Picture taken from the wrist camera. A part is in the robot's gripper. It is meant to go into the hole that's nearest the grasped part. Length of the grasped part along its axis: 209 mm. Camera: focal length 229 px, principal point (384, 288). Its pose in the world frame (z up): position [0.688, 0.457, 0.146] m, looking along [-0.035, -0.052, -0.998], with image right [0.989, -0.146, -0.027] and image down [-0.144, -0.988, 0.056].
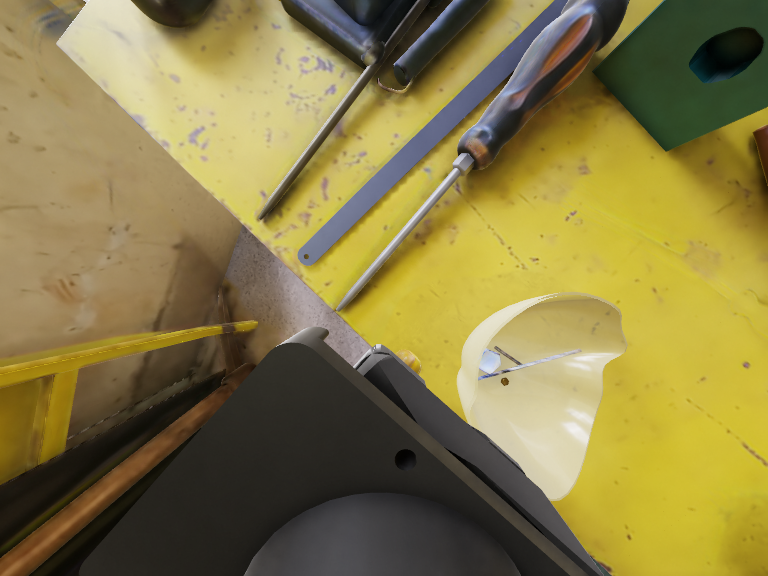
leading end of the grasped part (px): (414, 355)
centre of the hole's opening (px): (722, 57)
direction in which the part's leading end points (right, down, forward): [0.66, -0.75, -0.05]
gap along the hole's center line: 216.6 mm
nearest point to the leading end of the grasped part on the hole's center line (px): (409, 356)
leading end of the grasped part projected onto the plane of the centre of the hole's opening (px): (697, 85)
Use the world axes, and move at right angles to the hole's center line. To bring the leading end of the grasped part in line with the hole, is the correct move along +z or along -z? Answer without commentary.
+z
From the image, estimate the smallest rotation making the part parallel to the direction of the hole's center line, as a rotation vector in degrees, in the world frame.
[0, -1, -4]
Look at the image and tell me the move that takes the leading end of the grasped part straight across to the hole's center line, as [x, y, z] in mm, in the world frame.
[-3.2, 4.4, 11.8]
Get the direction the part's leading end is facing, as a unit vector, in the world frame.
[0.76, 0.65, -0.01]
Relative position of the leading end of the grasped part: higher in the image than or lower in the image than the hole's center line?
lower
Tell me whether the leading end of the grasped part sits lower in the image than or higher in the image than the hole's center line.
lower
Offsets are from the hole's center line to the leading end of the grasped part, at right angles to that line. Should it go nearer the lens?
Yes
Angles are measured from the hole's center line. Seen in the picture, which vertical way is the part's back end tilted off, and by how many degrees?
Down, 4°
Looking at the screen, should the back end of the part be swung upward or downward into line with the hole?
upward
